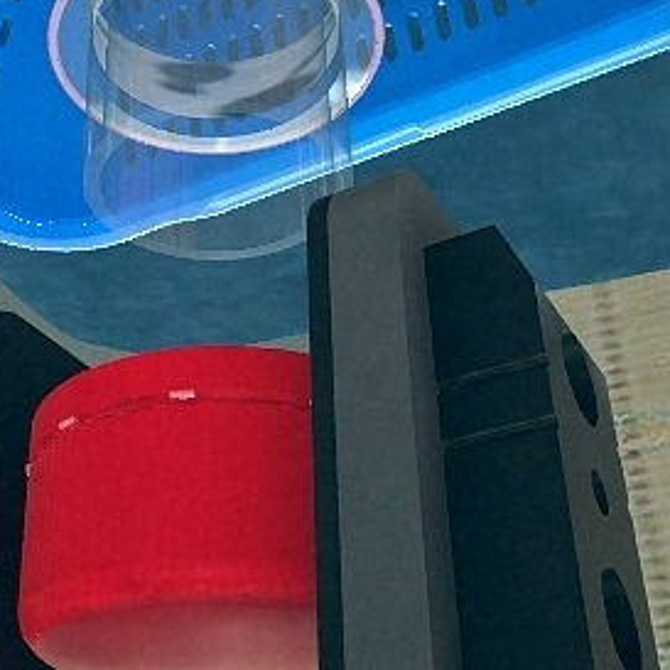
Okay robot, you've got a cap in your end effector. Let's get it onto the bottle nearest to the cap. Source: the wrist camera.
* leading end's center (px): (228, 439)
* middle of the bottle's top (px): (217, 187)
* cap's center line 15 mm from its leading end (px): (226, 629)
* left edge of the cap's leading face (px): (34, 437)
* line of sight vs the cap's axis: 65 degrees
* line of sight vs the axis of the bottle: 54 degrees
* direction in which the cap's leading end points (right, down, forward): [0.02, -0.85, 0.53]
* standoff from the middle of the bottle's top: 26.3 mm
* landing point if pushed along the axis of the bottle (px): (223, 169)
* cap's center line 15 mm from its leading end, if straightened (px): (231, 630)

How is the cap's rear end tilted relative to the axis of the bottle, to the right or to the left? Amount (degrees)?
left, 1 degree

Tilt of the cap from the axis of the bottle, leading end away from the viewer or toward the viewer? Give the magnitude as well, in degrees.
away, 1 degree

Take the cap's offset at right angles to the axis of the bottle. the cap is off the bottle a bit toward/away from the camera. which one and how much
toward, 2.7 mm

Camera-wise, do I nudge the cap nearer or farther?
farther
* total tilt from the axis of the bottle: 2 degrees
